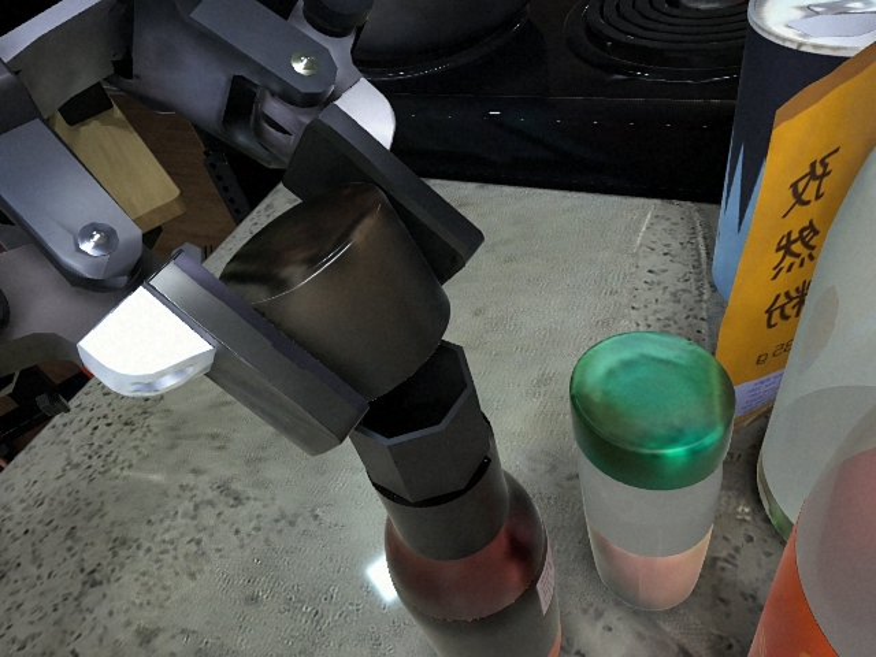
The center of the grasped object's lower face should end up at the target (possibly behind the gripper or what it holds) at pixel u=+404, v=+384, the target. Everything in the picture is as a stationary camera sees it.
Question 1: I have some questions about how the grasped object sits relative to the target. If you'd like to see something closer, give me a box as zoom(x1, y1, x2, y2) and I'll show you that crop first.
zoom(180, 130, 550, 500)
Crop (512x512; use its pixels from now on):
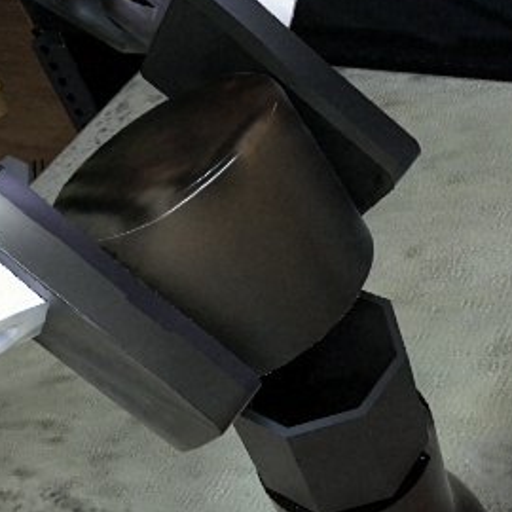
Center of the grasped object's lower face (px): (264, 294)
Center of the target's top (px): (309, 352)
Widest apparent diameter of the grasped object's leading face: 248 px
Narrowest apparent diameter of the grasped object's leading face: 127 px
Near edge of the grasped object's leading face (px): (283, 367)
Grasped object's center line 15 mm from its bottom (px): (204, 212)
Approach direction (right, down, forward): [0.20, 0.68, 0.71]
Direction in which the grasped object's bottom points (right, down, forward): [0.46, 0.71, 0.53]
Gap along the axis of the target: 11.9 mm
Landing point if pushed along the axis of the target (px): (286, 348)
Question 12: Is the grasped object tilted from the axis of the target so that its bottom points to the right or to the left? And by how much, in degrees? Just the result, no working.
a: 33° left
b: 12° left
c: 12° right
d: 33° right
c
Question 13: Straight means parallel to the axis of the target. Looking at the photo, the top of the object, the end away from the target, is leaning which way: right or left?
left
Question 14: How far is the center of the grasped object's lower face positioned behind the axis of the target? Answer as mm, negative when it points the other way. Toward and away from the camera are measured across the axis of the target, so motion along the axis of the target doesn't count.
+2.4
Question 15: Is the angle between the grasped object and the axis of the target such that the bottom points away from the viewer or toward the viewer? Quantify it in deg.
13° toward
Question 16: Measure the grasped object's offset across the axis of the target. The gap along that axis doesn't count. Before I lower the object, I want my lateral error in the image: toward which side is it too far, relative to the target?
The left.
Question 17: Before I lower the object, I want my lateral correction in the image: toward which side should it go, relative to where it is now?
The right.
